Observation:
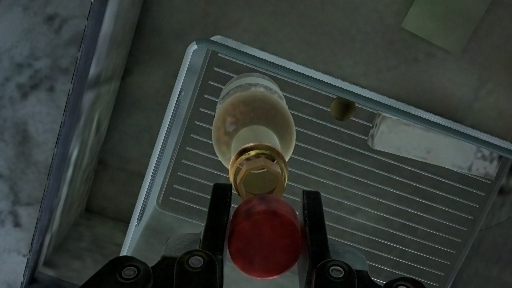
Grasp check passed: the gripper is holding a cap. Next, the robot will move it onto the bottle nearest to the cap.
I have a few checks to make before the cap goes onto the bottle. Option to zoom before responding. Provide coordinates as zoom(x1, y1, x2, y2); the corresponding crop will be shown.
zoom(180, 108, 360, 288)
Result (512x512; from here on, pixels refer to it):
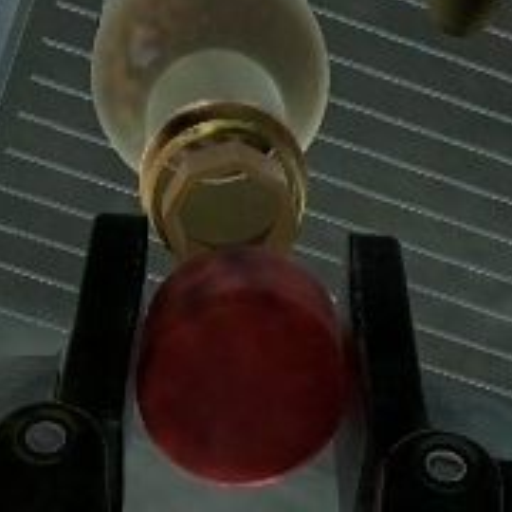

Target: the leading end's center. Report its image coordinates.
x=240, y=339

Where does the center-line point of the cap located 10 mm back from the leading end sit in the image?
x=243, y=377

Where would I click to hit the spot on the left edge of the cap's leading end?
x=140, y=350

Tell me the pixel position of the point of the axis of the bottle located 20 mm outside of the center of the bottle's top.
x=237, y=279

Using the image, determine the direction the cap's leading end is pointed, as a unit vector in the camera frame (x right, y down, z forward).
[-0.01, -0.27, 0.96]

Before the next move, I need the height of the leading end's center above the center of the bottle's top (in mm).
31 mm

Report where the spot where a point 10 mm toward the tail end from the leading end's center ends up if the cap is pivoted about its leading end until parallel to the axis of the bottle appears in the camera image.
x=245, y=376

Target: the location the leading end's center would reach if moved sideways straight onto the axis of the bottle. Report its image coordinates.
x=241, y=313

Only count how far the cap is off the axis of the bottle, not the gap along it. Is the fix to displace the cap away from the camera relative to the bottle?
No

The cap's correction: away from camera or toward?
Toward the camera.

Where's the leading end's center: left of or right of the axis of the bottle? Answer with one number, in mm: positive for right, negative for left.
0

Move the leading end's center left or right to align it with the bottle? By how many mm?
0 mm

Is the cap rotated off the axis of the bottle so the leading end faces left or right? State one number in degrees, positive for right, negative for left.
+1
